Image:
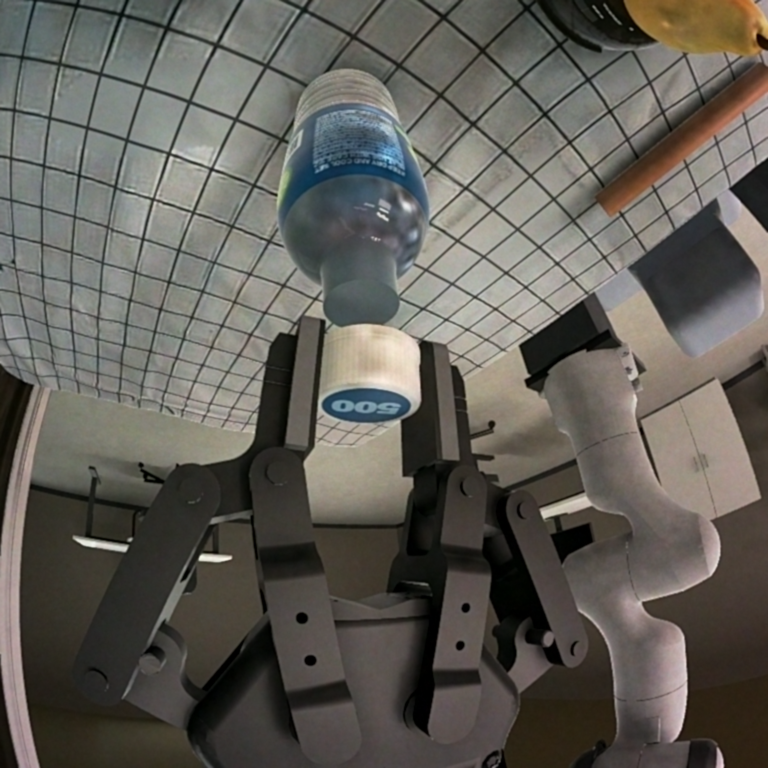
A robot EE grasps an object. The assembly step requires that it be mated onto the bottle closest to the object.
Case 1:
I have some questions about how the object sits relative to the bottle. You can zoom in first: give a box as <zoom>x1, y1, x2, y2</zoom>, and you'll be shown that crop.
<zoom>280, 260, 460, 440</zoom>
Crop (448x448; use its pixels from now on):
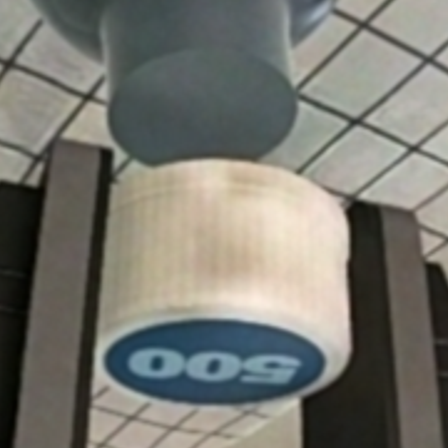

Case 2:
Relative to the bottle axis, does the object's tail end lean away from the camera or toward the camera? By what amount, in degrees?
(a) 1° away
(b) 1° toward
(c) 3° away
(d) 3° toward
c

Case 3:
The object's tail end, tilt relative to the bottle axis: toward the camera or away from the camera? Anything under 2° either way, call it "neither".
Away

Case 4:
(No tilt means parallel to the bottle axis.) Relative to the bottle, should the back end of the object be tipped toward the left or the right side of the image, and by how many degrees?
Toward the right side, 5 degrees

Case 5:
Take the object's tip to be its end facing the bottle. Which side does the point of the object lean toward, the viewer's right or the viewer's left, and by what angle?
The viewer's right, 5°

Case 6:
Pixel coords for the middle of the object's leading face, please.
[216, 234]

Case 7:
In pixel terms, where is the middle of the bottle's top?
[202, 116]

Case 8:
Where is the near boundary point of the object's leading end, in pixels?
[208, 158]

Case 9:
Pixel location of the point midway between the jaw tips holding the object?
[215, 255]

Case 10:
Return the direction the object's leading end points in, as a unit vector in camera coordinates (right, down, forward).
[-0.01, -0.90, 0.44]

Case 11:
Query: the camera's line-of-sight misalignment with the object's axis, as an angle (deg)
59°

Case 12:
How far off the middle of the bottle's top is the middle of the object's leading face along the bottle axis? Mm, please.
18.6 mm

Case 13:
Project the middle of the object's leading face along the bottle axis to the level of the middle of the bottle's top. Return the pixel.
[205, 117]
